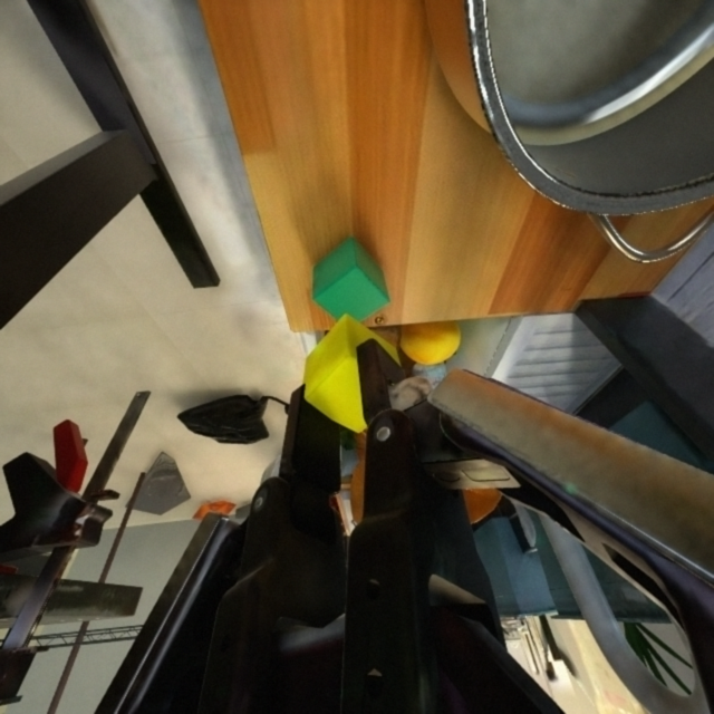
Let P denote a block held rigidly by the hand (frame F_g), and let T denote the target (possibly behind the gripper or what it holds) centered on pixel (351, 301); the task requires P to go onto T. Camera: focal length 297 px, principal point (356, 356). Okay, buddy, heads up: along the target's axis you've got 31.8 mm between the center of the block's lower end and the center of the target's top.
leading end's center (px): (350, 352)
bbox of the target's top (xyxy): [311, 265, 391, 330]
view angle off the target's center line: 38°
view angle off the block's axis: 35°
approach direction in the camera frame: [-0.08, -0.75, 0.66]
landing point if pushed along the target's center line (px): (346, 307)
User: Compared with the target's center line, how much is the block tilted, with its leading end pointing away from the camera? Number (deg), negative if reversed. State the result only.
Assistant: 13
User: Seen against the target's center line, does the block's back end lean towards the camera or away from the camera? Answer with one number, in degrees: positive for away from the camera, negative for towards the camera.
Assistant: -13
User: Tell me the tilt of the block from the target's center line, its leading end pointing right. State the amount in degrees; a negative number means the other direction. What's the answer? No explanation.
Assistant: 0
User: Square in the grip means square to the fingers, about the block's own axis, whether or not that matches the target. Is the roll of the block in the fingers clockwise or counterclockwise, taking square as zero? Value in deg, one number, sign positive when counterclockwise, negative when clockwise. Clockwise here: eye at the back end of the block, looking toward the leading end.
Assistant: 12
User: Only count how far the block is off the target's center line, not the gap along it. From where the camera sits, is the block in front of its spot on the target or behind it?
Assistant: behind
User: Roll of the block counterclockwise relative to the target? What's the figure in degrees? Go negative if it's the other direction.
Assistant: 11
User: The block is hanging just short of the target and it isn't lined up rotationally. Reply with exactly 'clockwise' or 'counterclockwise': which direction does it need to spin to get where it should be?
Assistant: clockwise
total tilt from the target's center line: 13°
